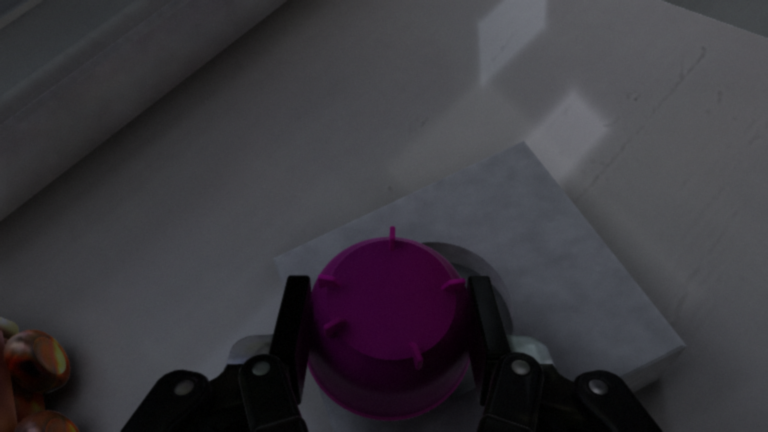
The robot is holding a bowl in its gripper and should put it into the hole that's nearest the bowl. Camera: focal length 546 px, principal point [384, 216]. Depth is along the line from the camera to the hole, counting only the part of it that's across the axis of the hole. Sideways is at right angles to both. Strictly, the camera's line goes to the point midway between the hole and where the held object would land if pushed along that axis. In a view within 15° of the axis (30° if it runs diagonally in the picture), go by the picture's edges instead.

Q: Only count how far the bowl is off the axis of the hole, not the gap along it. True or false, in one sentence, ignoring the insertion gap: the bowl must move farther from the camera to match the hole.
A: True, it must move farther from the camera.
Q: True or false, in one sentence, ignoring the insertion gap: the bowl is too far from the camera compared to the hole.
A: False, it is not too far from the camera.
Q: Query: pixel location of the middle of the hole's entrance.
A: [427, 315]
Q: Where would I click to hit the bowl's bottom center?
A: [387, 332]
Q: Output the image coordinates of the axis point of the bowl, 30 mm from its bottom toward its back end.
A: [391, 298]
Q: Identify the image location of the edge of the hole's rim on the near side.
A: [463, 394]
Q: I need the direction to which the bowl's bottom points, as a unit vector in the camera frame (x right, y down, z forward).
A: [-0.03, 0.54, 0.84]
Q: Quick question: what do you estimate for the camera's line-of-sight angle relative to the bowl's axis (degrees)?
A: 20 degrees
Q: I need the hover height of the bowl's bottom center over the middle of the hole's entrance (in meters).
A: 0.0136 m
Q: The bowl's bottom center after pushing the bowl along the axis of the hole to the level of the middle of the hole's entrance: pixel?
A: [394, 345]
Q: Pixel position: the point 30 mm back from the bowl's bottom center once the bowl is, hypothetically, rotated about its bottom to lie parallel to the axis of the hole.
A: [370, 299]
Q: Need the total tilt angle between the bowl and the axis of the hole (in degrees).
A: 12 degrees
